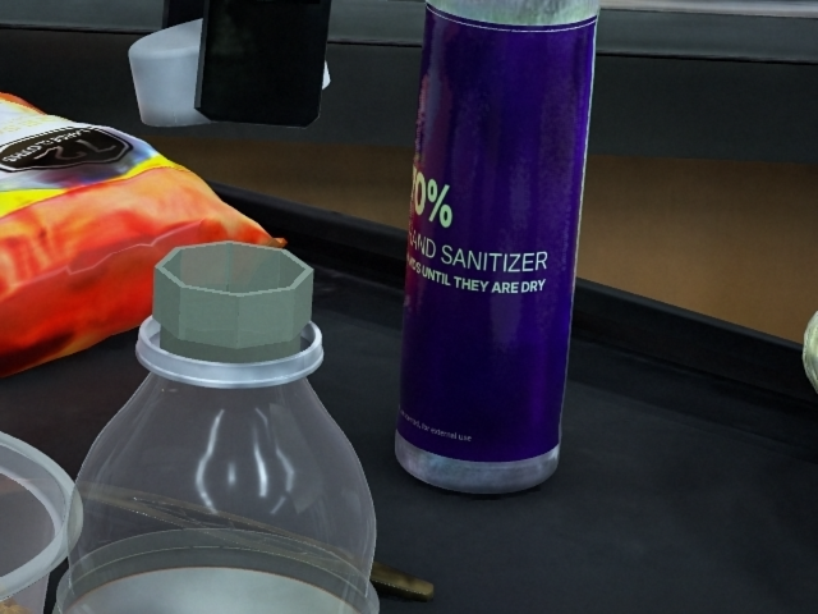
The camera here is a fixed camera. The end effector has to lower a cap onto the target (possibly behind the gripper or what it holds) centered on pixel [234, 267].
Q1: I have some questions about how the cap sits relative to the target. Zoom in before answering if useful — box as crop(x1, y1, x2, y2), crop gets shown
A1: crop(0, 0, 410, 410)
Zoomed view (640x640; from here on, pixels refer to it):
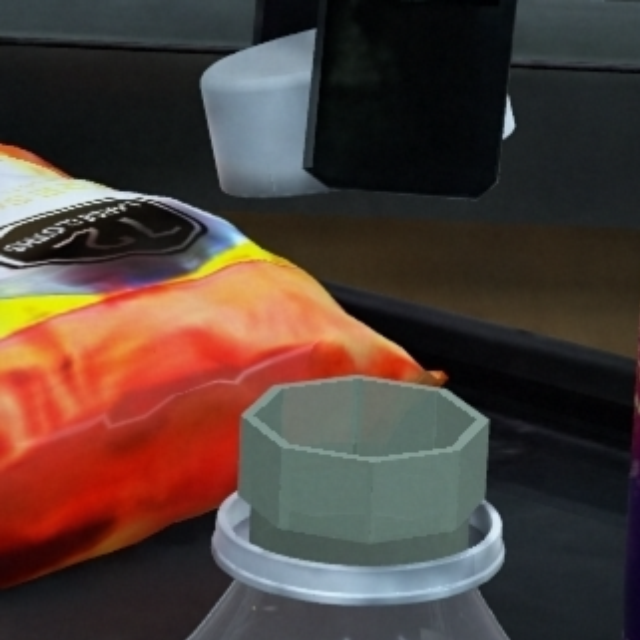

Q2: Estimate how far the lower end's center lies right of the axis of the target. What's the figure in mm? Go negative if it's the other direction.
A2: -1.1

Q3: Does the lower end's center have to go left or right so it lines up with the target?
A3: Right

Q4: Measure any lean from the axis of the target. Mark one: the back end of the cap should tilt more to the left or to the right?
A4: right

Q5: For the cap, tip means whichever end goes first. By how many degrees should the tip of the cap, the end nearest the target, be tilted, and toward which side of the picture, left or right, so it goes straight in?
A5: 15.0° to the left

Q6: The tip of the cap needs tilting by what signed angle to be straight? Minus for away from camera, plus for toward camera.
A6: -6.7°

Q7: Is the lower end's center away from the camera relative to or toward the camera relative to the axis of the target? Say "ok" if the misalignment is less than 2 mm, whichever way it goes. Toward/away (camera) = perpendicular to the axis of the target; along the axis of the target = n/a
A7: ok

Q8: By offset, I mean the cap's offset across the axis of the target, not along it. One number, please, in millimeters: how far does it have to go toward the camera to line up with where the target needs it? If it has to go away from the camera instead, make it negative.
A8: -1.3 mm
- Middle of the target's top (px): [366, 416]
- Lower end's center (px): [368, 158]
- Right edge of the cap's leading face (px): [515, 127]
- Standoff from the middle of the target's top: 32.1 mm
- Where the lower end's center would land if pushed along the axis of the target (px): [356, 420]
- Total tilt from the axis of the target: 16.4 deg
